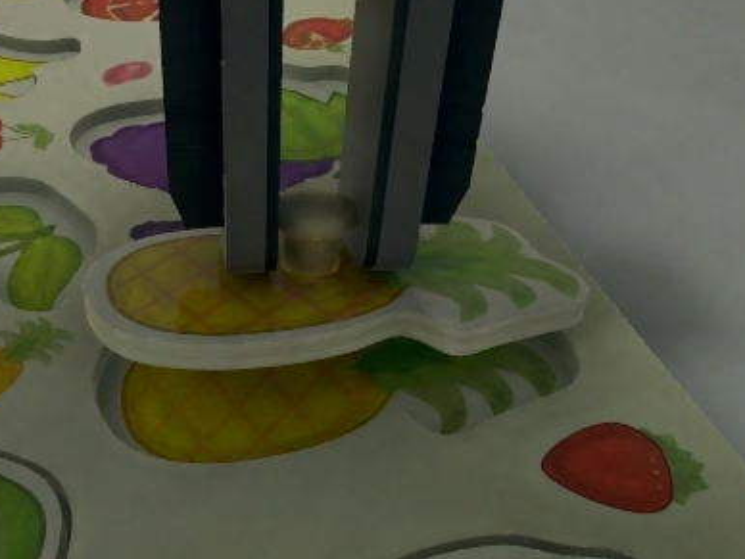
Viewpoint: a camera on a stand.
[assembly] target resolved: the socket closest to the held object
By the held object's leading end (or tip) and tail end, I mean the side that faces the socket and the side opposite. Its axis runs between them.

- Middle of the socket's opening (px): [326, 349]
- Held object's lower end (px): [328, 296]
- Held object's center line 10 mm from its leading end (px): [333, 229]
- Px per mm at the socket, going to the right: 6.7
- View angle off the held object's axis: 64°
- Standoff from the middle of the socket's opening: 10 mm
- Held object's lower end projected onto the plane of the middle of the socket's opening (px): [326, 348]
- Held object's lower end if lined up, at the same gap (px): [328, 297]
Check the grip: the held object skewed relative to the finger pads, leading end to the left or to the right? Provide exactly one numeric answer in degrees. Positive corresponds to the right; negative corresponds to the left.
0
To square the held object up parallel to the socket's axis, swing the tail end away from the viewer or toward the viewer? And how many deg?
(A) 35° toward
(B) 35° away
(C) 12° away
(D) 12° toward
D
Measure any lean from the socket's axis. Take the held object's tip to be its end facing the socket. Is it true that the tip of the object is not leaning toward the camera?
No
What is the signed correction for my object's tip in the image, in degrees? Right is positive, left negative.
2°
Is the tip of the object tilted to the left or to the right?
The tip is tilted to the left.
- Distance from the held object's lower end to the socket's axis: 0 mm
